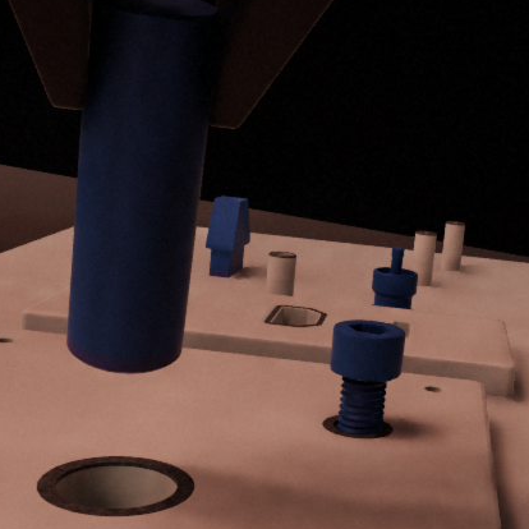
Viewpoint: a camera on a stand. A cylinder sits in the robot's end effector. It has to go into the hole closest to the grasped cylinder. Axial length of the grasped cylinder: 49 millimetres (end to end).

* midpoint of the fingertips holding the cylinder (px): (138,106)

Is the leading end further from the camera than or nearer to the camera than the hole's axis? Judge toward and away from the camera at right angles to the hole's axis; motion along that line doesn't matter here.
further

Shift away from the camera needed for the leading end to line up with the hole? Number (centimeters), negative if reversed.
-0.23
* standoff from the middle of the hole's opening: 1.99 cm

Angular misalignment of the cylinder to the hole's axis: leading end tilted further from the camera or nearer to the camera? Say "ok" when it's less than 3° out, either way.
further
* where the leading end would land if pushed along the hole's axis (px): (118,478)
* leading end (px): (124,347)
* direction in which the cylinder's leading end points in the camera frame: [-0.19, 0.90, 0.40]
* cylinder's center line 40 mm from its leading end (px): (151,72)
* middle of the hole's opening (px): (117,484)

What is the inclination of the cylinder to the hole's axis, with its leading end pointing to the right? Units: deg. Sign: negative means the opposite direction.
-2.1

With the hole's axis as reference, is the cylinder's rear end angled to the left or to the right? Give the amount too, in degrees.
right, 2.1°
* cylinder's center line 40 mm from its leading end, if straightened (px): (139,62)
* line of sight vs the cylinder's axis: 61.2°
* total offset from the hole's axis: 0.23 cm
